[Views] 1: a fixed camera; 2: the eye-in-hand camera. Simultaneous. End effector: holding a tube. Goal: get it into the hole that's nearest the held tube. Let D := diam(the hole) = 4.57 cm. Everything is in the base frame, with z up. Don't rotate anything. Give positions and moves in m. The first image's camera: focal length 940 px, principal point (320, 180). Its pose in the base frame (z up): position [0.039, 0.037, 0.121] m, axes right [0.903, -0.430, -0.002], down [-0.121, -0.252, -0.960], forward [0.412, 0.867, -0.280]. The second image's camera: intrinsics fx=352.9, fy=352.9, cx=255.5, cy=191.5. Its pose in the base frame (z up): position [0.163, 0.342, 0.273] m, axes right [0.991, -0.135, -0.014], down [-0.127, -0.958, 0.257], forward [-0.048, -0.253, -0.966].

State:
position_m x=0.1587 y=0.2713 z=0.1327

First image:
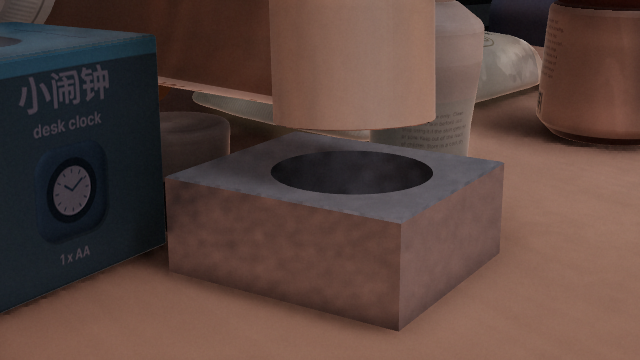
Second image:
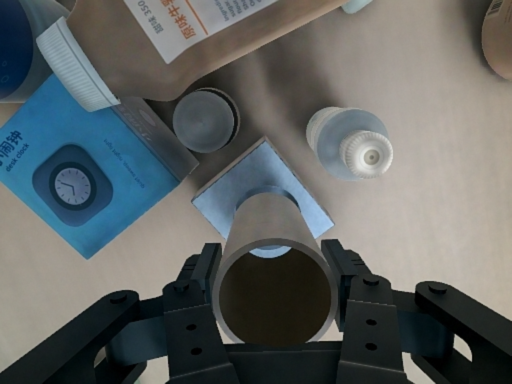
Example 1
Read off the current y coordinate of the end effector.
0.2713
